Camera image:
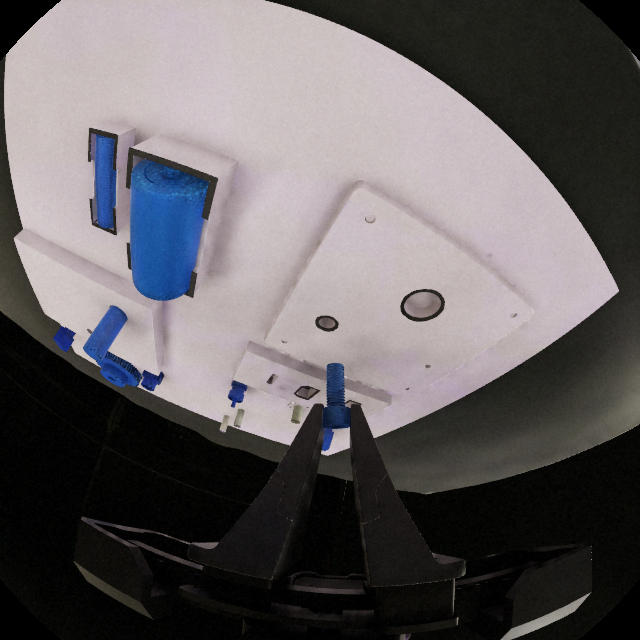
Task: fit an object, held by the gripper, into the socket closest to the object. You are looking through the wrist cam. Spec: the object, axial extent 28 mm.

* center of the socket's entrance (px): (326, 323)
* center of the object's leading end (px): (335, 366)
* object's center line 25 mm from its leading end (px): (336, 419)
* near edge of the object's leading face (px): (336, 362)
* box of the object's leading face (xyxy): [326, 362, 344, 369]
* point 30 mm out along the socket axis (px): (318, 373)
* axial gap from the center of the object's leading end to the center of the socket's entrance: 25.2 mm
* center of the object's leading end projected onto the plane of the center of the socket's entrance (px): (341, 324)
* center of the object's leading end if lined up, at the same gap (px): (319, 364)

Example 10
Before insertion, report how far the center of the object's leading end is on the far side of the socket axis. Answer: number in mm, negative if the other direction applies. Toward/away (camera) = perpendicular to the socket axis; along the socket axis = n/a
-0.9

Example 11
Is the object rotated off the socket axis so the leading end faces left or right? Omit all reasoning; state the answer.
left

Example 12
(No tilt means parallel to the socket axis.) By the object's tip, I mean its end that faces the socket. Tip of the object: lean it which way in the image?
Right

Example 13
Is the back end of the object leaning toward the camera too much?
No

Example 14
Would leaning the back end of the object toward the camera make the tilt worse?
No
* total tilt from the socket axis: 14°
